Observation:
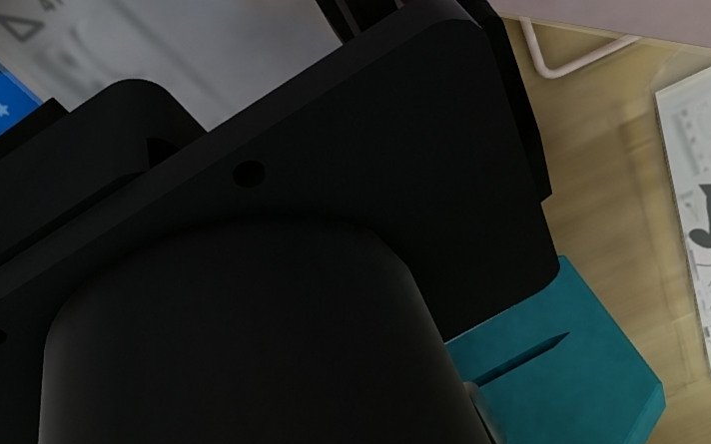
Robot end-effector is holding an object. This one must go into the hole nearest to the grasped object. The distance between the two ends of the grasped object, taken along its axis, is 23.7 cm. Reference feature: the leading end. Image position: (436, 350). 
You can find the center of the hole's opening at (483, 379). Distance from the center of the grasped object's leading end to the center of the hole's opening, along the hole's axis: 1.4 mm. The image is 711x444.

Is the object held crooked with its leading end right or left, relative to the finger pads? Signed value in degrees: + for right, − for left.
2
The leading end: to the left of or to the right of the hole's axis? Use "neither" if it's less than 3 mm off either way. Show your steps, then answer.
Leading end at (436, 350), hole at (483, 379)
Gap along the axis ≈ 1.4 mm
Pushed straight in, it lands at (437, 351)
Its miss has a component of 42.7 px left
Scale that way ≈ 2.14 px/mm
Offset = 42.7 / 2.14 = 20.0 mm
=> Left
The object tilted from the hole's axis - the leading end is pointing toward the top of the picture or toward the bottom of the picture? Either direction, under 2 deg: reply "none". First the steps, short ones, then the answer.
Leading end at (436, 350)
50 mm back along its center line: (387, 292)
If it were straight, that would be at (393, 304)
The difference has a component of 14.1 px toward the top of the picture
At about 2.15 px/mm, that's 14.1 / 2.15 = 6.6 mm
Its back end leans asin(6.6 / 50) = 8° that way, so its leading end points toward the bottom of the picture
=> Down
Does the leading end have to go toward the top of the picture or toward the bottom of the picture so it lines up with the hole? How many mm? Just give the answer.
Down, 17.4 mm
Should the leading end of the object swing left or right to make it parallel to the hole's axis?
Left
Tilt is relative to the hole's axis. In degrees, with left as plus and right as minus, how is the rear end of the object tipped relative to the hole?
+3°
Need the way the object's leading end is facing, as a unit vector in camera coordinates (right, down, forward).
[0.50, 0.60, 0.63]
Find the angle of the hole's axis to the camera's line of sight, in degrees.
25 deg
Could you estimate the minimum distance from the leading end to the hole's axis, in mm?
26.4 mm
